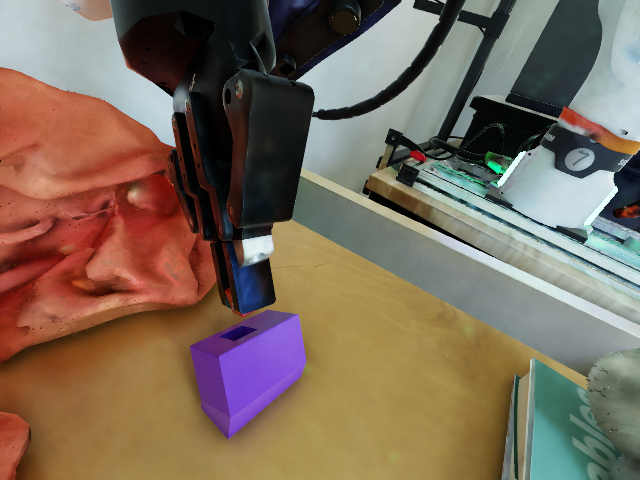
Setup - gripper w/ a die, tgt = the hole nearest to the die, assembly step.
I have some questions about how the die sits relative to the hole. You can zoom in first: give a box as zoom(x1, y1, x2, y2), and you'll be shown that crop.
zoom(210, 270, 320, 380)
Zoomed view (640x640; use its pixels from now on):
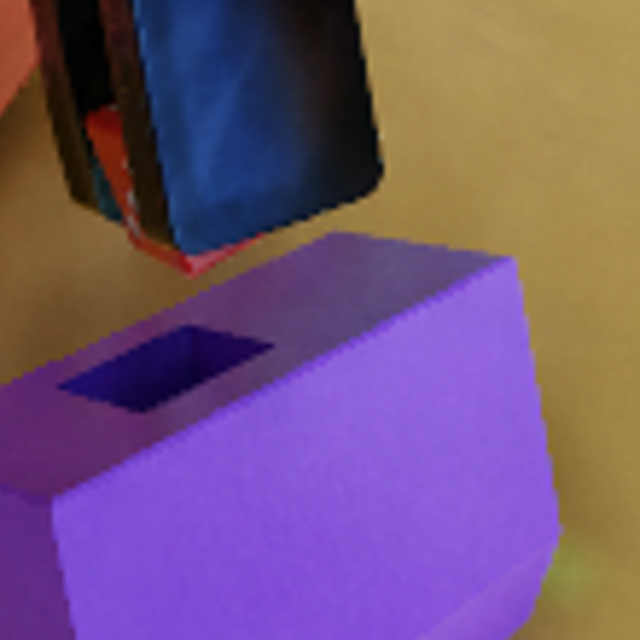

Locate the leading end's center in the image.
(229, 225)

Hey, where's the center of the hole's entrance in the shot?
(165, 366)

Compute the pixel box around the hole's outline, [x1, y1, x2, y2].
[51, 323, 278, 414]

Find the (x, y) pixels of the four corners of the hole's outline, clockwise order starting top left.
(51, 387), (185, 323), (278, 344), (143, 414)

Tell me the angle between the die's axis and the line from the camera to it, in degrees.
69.4

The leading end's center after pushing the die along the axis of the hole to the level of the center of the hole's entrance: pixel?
(254, 360)

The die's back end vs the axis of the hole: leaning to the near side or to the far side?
Near side

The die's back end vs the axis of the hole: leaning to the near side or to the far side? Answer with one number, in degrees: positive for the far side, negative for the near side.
-4.6

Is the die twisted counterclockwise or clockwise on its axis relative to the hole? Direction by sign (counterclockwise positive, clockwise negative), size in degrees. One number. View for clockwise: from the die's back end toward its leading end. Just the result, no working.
-12.9

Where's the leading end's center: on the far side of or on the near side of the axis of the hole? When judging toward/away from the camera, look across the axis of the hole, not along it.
Near side

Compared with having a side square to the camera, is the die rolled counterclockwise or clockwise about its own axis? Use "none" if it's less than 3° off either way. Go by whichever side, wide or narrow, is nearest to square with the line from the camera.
Counterclockwise

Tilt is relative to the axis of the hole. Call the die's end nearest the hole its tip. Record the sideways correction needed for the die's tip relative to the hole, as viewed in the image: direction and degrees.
Left, 10.8°

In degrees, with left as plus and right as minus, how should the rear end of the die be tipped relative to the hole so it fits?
-10.8°
